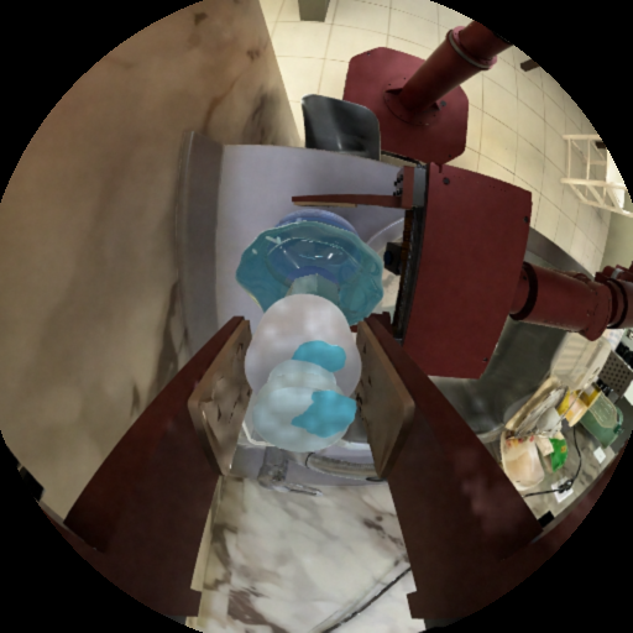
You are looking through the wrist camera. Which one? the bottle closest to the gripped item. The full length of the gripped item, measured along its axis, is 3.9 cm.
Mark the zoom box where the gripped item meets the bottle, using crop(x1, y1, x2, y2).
crop(190, 280, 420, 510)
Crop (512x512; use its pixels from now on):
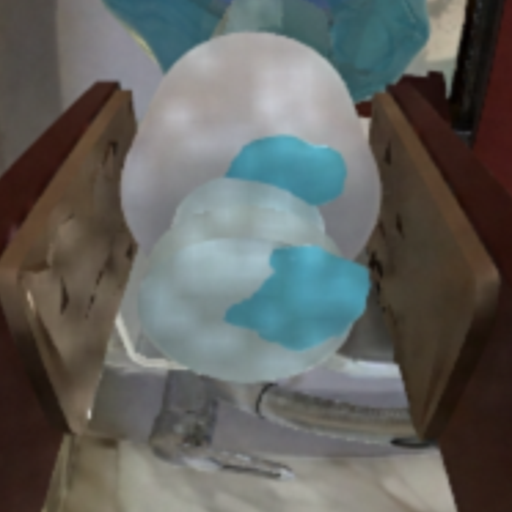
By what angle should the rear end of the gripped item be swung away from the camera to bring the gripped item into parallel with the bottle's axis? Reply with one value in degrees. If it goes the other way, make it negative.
6.9
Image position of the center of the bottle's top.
[270, 93]
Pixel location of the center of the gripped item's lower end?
[252, 131]
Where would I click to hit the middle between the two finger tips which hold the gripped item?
[252, 162]
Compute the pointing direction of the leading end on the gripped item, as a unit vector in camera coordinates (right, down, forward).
[-0.03, -0.36, 0.93]
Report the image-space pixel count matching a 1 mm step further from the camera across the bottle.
5.1
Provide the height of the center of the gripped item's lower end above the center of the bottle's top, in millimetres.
12
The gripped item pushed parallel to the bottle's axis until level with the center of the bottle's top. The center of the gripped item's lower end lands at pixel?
[256, 93]
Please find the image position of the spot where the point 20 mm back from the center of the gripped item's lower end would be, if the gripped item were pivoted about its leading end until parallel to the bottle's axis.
[244, 222]
